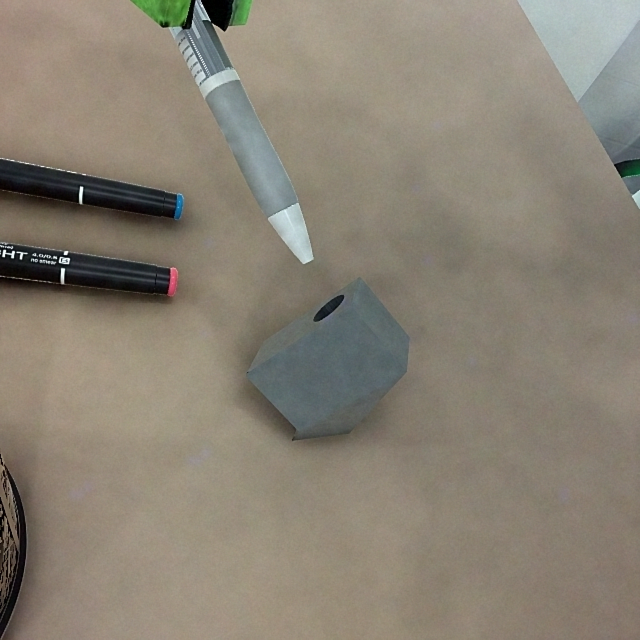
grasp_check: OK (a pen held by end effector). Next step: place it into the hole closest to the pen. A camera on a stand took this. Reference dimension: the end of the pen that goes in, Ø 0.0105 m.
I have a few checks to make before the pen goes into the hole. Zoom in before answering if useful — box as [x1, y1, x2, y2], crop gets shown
[170, 110, 420, 360]
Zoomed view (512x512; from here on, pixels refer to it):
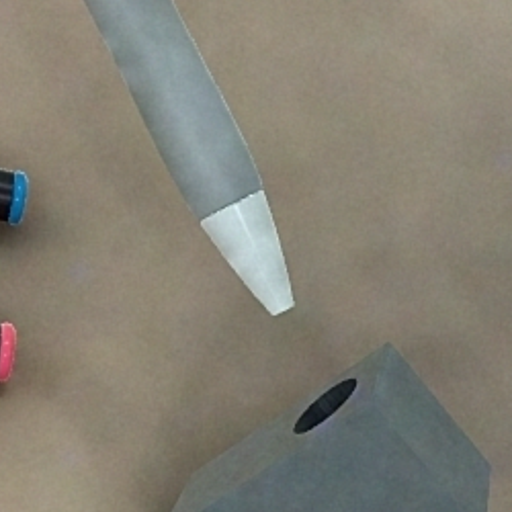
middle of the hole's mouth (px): (325, 405)
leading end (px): (283, 310)
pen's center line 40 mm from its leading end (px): (145, 35)
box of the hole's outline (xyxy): [293, 378, 357, 434]
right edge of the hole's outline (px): (356, 379)
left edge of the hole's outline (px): (293, 432)
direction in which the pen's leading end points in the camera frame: [0.45, 0.88, 0.16]
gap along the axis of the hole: 13.6 mm
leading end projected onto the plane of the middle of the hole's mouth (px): (345, 384)

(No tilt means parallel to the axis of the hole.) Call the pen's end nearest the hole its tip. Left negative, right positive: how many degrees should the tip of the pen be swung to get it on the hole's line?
14°

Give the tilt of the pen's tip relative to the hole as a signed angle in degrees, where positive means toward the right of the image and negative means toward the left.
-14°

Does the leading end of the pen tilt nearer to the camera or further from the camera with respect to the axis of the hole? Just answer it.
nearer

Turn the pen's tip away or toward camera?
away
